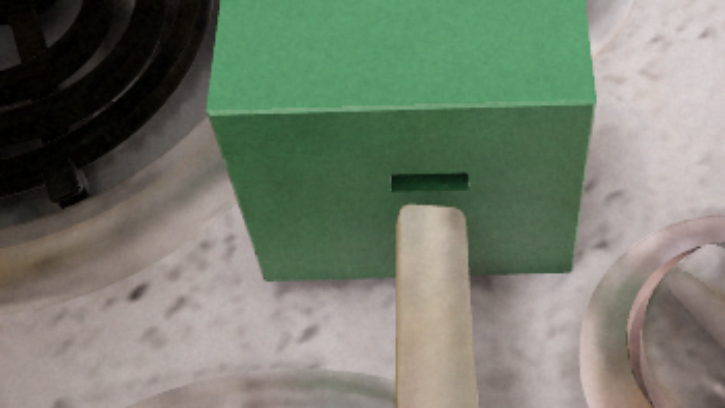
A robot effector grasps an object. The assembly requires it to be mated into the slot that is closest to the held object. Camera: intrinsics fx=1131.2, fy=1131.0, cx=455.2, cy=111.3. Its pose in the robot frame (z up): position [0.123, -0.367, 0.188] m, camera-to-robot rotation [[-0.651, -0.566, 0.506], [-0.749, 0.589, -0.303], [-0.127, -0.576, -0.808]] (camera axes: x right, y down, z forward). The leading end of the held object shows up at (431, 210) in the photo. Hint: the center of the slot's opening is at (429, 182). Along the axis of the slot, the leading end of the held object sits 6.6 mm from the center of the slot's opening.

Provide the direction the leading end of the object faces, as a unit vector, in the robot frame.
[0.75, -0.65, 0.07]

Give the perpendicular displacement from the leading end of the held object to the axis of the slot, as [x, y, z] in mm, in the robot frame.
[0.4, 0.4, -2.3]

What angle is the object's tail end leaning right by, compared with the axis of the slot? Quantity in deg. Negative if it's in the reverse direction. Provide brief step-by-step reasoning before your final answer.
Leading end at (431, 210)
20 mm back along its center line: (431, 333)
If it were straight, that would be at (432, 329)
The difference has a component of 1.3 px left
At about 6.87 px/mm, that's 1.3 / 6.87 = 0.2 mm
Its tail end leans asin(0.2 / 20) = 1° that way, so its leading end points right
Answer: -1

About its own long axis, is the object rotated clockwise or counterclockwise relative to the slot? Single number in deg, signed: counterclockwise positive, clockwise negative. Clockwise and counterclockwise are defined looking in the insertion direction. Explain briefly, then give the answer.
Across its leading end, its midline runs from (398, 208) to (463, 212)
Matched to the slot, that would run from (398, 211) to (464, 209)
So it's rolled about 10° clockwise
Answer: -10

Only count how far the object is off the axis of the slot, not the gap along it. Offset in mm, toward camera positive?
2.4 mm

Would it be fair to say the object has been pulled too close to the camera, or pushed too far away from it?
pulled

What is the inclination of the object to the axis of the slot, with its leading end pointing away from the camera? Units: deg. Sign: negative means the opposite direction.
-4

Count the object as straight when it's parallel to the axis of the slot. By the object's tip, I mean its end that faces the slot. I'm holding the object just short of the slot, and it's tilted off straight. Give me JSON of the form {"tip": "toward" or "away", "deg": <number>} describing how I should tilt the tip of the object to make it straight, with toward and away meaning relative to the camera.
{"tip": "away", "deg": 4}
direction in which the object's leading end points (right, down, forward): [-0.01, -0.85, 0.52]
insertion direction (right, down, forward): [-0.02, -0.81, 0.58]
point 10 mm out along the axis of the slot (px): (430, 237)
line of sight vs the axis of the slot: 58°
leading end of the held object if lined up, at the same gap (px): (429, 218)
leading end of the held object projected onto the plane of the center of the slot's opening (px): (430, 174)
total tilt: 4°
